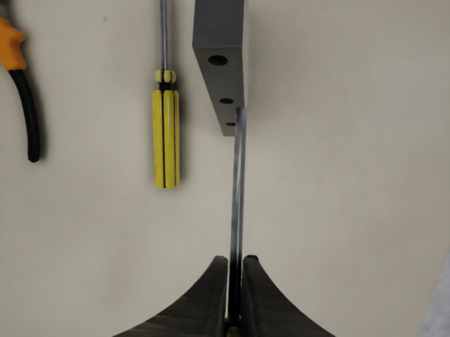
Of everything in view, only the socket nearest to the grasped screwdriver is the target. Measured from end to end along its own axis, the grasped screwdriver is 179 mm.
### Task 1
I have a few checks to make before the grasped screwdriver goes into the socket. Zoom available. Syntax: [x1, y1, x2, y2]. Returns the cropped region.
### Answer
[190, 90, 290, 190]
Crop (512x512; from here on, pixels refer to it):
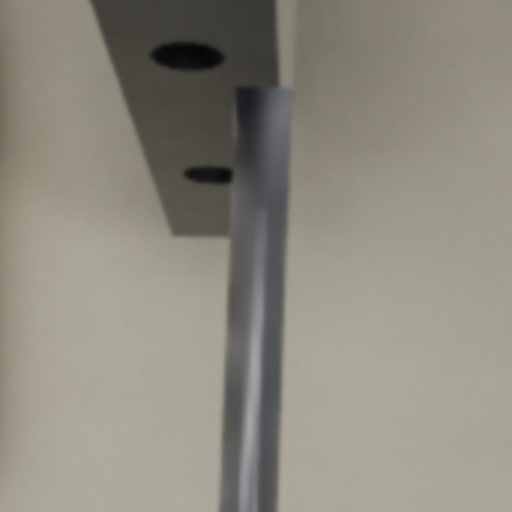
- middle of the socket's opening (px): [187, 56]
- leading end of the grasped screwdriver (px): [263, 89]
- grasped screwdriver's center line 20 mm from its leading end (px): [255, 308]
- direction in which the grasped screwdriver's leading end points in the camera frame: [0.04, -0.99, 0.16]
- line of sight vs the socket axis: 68 deg
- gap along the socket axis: 2.9 mm
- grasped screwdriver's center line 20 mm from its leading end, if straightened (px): [254, 309]
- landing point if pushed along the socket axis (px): [265, 58]
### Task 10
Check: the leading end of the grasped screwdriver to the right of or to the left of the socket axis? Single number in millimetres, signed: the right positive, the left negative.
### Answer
6.9
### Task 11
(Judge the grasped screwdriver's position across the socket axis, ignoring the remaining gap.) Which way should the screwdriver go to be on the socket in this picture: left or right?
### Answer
left
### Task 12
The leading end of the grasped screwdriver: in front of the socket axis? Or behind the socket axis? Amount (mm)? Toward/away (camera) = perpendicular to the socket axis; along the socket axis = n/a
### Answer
in front, 0.4 mm
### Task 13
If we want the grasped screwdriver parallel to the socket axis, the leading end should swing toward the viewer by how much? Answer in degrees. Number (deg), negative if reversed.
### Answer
1
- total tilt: 1 deg
